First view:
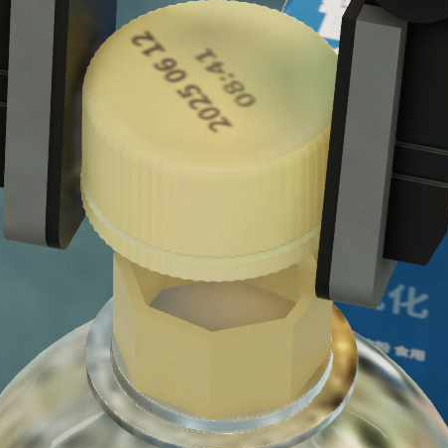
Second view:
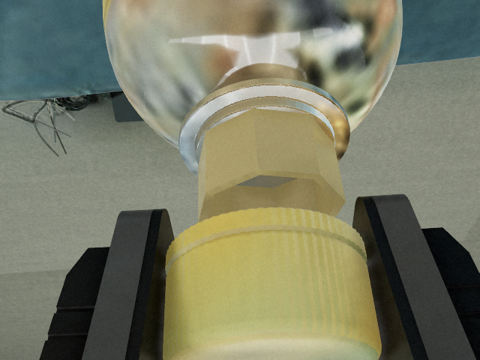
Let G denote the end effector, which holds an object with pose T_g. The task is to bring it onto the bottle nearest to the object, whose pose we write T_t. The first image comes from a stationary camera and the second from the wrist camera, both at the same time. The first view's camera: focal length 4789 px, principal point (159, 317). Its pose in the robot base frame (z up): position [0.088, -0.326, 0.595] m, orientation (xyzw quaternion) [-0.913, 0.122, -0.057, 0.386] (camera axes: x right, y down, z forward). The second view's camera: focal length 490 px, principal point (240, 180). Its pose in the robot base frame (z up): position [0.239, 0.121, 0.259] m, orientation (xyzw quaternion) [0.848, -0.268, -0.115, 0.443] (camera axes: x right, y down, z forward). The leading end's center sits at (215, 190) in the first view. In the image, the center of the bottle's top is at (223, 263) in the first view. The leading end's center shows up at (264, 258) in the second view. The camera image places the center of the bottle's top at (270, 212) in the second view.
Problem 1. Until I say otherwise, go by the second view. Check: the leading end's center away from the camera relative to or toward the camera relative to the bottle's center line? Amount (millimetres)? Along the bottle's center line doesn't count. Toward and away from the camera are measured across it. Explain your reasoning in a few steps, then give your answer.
The second view: leading end at (264, 258), bottle at (270, 212)
The first view: leading end at (215, 190), bottle at (223, 263)
Let g be the gap along the axis, d the offset away from the second view's camera, and s the offset to the right in the second view
s ≈ -1.6 mm
In the second view it looks 7.1 mm out along the axis: 0.85 g + 0.52 d + 0.01 s = 7.1
In the first view it looks 8.3 mm out along the axis: 0.73 g - 0.67 d - 0.14 s = 8.3
Solving: g = 9.4 mm, d = -1.8 mm
Answer: 1.8 mm toward
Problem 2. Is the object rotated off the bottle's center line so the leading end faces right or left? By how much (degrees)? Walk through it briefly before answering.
Leading end at (264, 258)
10 mm back along its center line: (269, 321)
If it were straight, that would be at (269, 320)
The difference has a component of 0.8 px left
At about 6.89 px/mm, that's 0.8 / 6.89 = 0.1 mm
Its back end leans asin(0.1 / 10) = 1° that way, so its leading end points right
Answer: 1 deg right
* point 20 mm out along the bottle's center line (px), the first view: (227, 134)
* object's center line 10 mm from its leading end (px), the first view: (215, 125)
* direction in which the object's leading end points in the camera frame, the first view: [0.00, 0.72, 0.69]
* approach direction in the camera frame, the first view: [-0.01, 0.72, 0.70]
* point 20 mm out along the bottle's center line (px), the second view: (281, 328)
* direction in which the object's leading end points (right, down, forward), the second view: [-0.03, -0.81, 0.58]
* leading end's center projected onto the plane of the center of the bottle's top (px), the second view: (260, 207)
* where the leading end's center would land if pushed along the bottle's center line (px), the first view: (213, 250)
